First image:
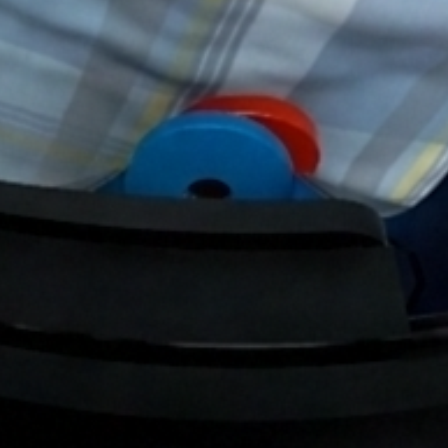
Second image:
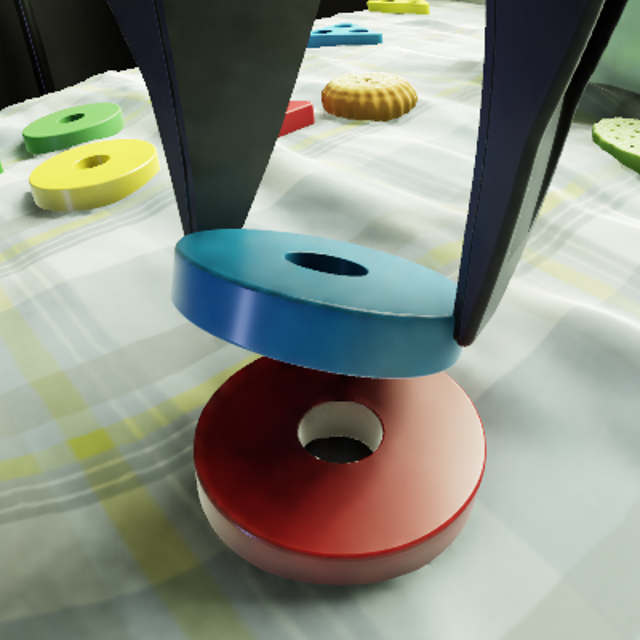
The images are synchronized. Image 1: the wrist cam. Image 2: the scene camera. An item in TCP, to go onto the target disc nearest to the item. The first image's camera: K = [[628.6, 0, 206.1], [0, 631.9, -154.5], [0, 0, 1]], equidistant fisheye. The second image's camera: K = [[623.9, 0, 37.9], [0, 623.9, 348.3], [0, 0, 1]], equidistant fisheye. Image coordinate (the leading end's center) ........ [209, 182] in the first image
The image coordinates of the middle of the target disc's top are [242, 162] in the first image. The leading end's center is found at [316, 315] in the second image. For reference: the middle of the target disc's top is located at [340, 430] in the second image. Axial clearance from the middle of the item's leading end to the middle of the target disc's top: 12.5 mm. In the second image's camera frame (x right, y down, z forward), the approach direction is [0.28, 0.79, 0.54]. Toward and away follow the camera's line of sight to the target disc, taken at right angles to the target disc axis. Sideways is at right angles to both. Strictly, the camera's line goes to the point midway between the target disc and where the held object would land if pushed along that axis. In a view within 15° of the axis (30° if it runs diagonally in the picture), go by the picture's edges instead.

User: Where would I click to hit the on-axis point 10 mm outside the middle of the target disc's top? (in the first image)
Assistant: [242, 190]
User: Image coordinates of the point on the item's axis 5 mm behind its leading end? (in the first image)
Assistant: [209, 192]
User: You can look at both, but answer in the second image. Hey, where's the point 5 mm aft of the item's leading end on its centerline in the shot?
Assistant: [322, 283]
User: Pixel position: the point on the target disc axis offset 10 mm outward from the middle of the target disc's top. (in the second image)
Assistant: [342, 377]
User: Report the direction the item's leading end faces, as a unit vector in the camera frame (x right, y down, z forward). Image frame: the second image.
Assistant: [-0.04, 0.92, 0.38]
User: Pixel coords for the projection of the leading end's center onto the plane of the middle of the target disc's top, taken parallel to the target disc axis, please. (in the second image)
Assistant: [318, 380]
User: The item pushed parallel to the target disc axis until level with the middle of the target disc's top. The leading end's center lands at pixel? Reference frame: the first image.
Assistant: [211, 146]
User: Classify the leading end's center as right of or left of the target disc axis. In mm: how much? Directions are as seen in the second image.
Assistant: 3.8 mm left
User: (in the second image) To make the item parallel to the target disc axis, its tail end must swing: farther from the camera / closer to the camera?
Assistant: closer
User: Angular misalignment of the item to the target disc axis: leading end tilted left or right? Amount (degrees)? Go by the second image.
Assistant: 12 degrees left
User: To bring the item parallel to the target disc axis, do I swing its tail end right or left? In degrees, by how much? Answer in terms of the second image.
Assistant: 12 degrees left
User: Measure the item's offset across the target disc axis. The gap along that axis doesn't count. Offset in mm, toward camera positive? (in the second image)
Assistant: -11.2 mm
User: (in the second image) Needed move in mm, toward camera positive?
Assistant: 11.2 mm
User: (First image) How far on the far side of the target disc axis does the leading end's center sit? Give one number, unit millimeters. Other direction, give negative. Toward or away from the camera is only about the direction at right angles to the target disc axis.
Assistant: -7.6
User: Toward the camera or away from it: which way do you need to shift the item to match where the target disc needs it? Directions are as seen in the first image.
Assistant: Away
